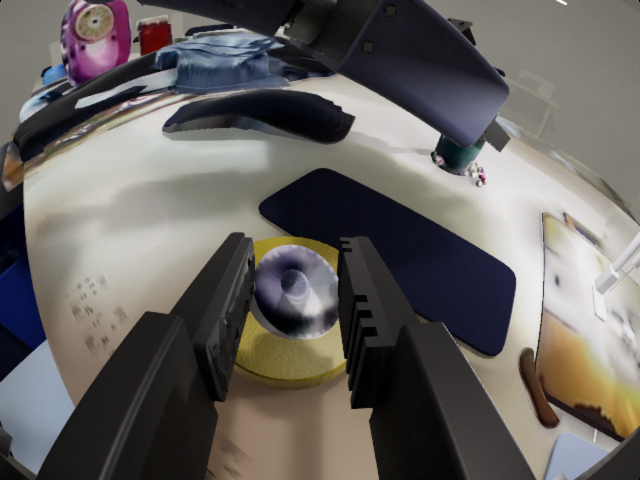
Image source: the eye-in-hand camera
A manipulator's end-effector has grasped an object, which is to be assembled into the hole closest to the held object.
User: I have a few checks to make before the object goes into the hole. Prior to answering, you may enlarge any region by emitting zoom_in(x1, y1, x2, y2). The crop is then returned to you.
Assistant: zoom_in(170, 210, 420, 460)
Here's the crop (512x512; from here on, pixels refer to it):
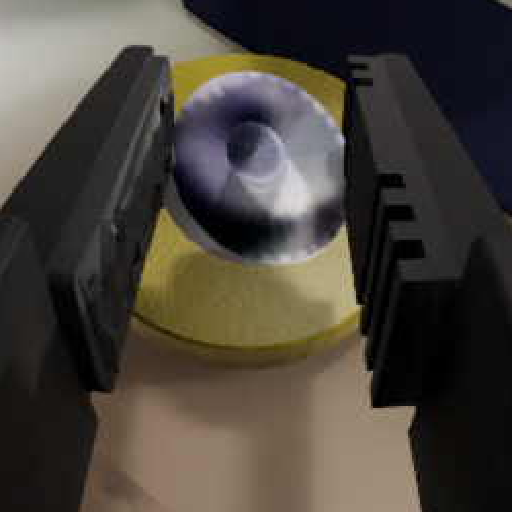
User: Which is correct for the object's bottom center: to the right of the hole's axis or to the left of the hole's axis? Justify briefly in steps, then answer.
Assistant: Bottom at (266, 178), hole at (244, 177)
Gap along the axis ≈ 23.3 mm
Pushed straight in, it lands at (260, 250)
Its miss has a component of 19.3 px to the right
Scale that way ≈ 5.67 px/mm
Offset = 19.3 / 5.67 = 3.4 mm
=> Right
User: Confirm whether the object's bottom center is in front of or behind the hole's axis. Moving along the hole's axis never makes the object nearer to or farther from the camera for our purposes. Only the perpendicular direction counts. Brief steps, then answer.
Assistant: Bottom at (266, 178), hole at (244, 177)
Gap along the axis ≈ 23.3 mm
Pushed straight in, it lands at (260, 250)
Its miss has a component of 72.2 px toward the viewer
Scale that way ≈ 4.91 px/mm
Offset = 72.2 / 4.91 = 14.7 mm
=> In front
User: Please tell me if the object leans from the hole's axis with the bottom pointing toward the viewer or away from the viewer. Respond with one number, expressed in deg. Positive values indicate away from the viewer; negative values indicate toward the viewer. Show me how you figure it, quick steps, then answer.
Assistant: If it were straight, the object would be seen about 32° from end-on
It's seen about 6° from end-on
Its top leans 32 - 6 = 26° toward the viewer, so its bottom points away from the viewer
=> 26
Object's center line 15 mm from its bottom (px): (262, 164)
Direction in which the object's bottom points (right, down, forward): [-0.05, 0.31, 0.95]
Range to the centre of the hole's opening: 10.4 cm
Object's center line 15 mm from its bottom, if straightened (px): (272, 108)
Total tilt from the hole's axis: 27 degrees
